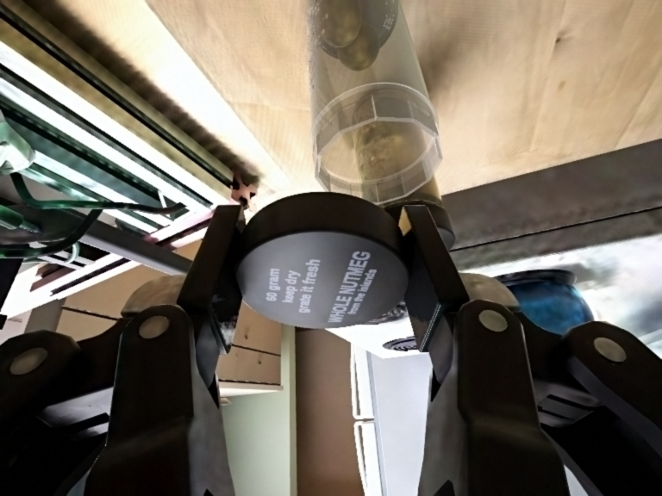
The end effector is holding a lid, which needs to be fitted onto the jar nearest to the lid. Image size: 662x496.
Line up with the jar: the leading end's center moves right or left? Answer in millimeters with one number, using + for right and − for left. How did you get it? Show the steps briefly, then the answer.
Leading end at (323, 253), jar at (377, 168)
Gap along the axis ≈ 30.6 mm
Pushed straight on, it lands at (318, 177)
Its miss has a component of 59.9 px left
Scale that way ≈ 2.84 px/mm
Offset = 59.9 / 2.84 = 21.1 mm
Answer: 21.1
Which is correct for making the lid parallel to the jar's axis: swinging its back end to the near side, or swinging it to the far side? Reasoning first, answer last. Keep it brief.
Leading end at (323, 253)
10 mm back along its center line: (323, 280)
If it were straight, that would be at (325, 283)
The difference has a component of 2.9 px to the near side
At about 1.3 px/mm, that's 2.9 / 1.3 = 2.2 mm
Its back end leans asin(2.2 / 10) = 13° that way, so its leading end points to the far side
Answer: Far side
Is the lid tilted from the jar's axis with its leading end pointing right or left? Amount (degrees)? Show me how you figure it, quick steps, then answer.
Leading end at (323, 253)
10 mm back along its center line: (323, 280)
If it were straight, that would be at (325, 283)
The difference has a component of 0.8 px left
At about 3.37 px/mm, that's 0.8 / 3.37 = 0.2 mm
Its back end leans asin(0.2 / 10) = 1° that way, so its leading end points right
Answer: Right, 1°
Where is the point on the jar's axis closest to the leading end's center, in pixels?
(391, 245)
